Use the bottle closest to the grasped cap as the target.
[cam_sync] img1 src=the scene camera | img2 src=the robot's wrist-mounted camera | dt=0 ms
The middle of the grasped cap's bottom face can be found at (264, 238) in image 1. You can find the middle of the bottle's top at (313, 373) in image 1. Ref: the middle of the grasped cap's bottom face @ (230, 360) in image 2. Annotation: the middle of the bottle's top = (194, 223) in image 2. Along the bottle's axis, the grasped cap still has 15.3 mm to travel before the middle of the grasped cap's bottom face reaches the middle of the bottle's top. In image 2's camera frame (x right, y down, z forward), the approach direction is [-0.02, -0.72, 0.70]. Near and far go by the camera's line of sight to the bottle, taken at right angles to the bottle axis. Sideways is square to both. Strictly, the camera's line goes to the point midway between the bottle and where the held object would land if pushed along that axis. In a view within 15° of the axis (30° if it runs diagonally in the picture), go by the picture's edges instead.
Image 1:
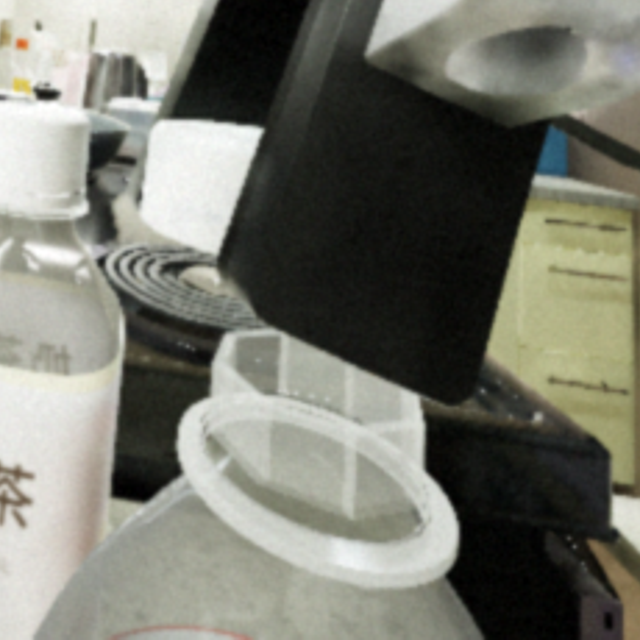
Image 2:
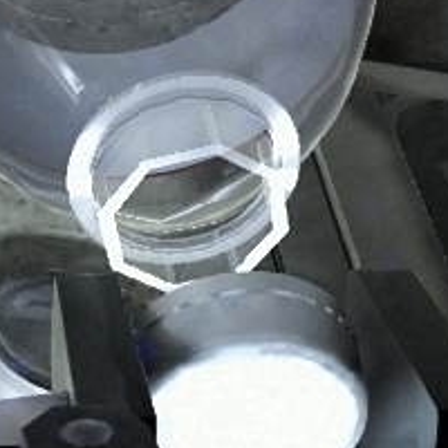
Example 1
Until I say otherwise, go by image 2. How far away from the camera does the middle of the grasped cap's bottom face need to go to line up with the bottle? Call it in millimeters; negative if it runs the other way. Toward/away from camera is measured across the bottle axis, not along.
-9
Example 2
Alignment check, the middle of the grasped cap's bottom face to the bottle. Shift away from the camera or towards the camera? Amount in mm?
Towards, 9 mm
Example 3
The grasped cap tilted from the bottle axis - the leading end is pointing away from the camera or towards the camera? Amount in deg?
0°
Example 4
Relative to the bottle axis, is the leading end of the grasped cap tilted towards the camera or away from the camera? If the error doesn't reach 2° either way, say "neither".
neither
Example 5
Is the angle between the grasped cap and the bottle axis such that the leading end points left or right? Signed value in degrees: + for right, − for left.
+1
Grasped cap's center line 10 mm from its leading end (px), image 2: (244, 423)
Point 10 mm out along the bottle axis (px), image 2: (207, 277)
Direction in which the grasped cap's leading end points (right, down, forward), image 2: [-0.01, -0.72, 0.70]
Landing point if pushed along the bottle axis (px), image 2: (209, 274)
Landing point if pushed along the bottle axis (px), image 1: (255, 381)
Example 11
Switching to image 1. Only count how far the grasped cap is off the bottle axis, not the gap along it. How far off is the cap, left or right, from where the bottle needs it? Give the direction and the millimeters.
6 mm left
